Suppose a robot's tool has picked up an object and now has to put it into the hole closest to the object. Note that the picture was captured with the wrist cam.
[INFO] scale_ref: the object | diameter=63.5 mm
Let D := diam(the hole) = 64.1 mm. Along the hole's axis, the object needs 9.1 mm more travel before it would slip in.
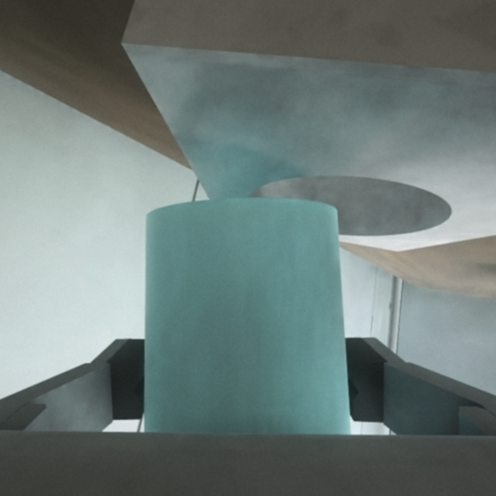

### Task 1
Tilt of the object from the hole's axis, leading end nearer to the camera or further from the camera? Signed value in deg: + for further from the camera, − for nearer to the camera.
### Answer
-7

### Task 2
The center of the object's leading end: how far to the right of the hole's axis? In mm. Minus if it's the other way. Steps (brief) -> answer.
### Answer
Leading end at [239, 219], hole at [332, 214]
Gap along the axis ≈ 9.1 mm
Pushed straight in, it lands at [244, 195]
Its miss has a component of 89.7 px to the left
Scale that way ≈ 2.78 px/mm
Offset = 89.7 / 2.78 = 32.3 mm
=> -32.3

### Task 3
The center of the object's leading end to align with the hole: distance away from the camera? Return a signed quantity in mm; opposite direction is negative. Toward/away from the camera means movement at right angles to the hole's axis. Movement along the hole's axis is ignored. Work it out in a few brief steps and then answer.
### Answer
Leading end at [239, 219], hole at [332, 214]
Gap along the axis ≈ 9.1 mm
Pushed straight in, it lands at [244, 195]
Its miss has a component of 8.3 px nearer to the camera
Scale that way ≈ 0.88 px/mm
Offset = 8.3 / 0.88 = 9.4 mm
=> 9.4

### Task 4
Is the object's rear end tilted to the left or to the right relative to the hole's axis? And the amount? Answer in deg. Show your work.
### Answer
Leading end at [239, 219]
50 mm back along its center line: [243, 363]
If it were straight, that would be at [210, 365]
The difference has a component of 30.2 px to the right
At about 3.0 px/mm, that's 30.2 / 3.0 = 10.1 mm
Its rear end leans asin(10.1 / 50) = 12° that way, so its leading end points to the left
=> right, 12°
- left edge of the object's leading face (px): [159, 223]
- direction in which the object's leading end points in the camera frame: [-0.02, -1.00, 0.08]
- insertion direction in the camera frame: [0.20, -0.97, 0.15]
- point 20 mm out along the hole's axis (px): [324, 267]
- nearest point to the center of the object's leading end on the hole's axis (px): [328, 238]
